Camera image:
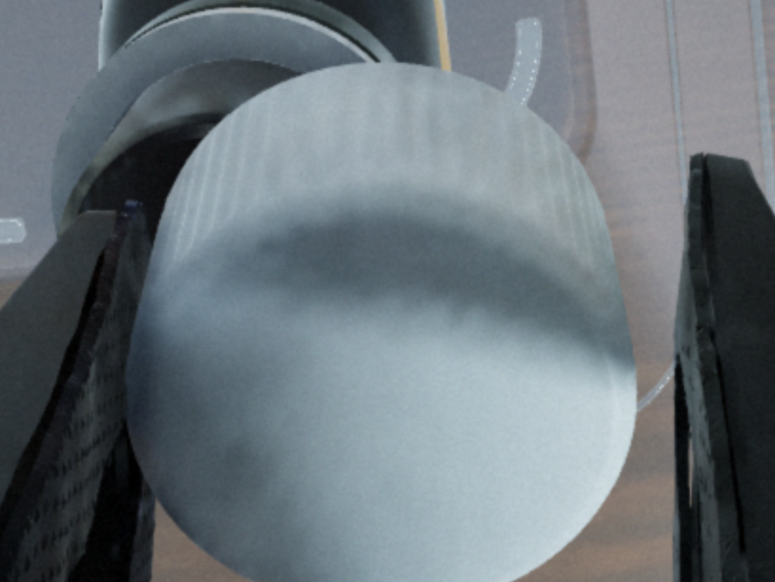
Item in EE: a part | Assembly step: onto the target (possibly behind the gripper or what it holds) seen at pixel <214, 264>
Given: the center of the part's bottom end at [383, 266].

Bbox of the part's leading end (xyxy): [157, 62, 609, 450]
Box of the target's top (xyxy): [55, 108, 373, 414]
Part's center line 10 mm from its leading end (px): [381, 355]
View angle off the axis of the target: 21°
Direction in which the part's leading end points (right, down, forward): [0.00, -0.38, 0.93]
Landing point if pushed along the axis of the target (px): [385, 247]
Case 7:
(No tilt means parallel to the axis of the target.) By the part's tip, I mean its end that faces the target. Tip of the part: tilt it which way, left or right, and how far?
4° to the right
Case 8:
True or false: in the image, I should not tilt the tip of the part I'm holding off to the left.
True
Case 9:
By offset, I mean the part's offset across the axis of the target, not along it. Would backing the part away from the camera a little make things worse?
No
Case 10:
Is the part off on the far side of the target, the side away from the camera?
No
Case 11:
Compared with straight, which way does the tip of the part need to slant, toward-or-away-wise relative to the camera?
Away from the camera
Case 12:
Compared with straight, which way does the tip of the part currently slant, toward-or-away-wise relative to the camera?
Toward the camera
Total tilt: 12°
